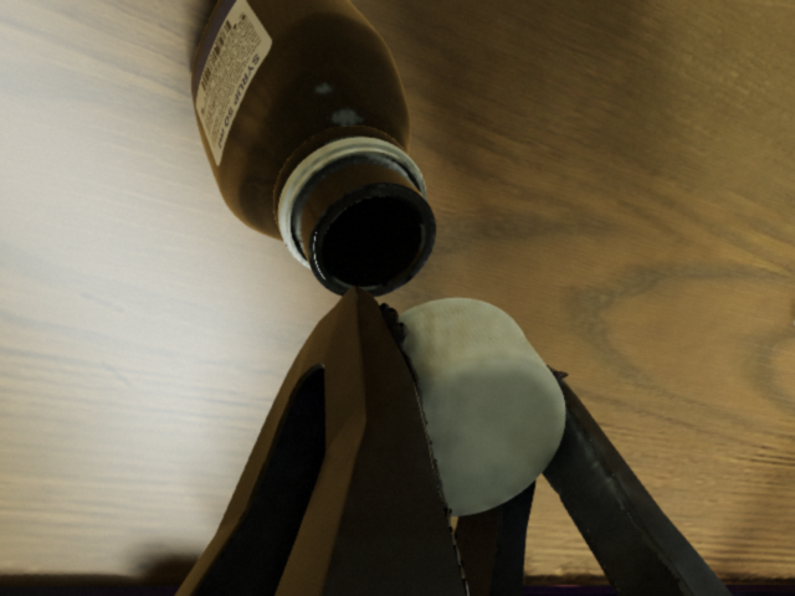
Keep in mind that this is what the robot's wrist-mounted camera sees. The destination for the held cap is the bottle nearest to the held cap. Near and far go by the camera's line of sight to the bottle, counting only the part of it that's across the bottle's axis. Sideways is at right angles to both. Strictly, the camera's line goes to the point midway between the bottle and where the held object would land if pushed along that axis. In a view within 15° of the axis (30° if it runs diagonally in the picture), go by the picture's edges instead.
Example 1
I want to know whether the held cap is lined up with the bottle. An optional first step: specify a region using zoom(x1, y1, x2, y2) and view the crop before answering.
zoom(110, 60, 550, 500)
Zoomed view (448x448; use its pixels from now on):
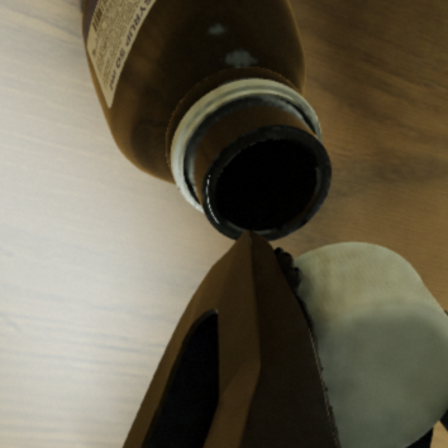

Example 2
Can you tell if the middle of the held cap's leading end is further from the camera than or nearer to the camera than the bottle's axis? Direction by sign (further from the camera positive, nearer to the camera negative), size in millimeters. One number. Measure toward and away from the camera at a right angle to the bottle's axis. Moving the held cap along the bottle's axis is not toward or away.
+6.6

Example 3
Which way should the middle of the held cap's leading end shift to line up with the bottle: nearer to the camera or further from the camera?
Nearer

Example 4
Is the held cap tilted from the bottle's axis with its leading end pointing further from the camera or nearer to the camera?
Further

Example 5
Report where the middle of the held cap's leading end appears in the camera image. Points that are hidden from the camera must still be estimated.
x=336, y=326

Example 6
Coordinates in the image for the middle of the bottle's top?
x=268, y=188

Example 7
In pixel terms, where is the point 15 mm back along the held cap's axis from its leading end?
x=369, y=385

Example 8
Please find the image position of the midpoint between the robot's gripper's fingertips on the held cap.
x=326, y=292

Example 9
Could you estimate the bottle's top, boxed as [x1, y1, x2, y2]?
[201, 126, 332, 244]

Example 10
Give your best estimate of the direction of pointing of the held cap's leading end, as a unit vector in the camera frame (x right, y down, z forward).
[-0.27, -0.47, 0.84]

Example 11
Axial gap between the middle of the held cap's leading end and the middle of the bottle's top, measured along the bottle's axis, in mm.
30.8 mm

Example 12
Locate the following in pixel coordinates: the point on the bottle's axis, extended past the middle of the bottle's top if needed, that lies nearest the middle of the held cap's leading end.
x=330, y=294

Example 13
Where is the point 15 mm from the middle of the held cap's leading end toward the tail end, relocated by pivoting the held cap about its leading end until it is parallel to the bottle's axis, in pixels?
x=374, y=394

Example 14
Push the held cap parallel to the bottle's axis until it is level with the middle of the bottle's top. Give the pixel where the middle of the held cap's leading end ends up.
x=275, y=218
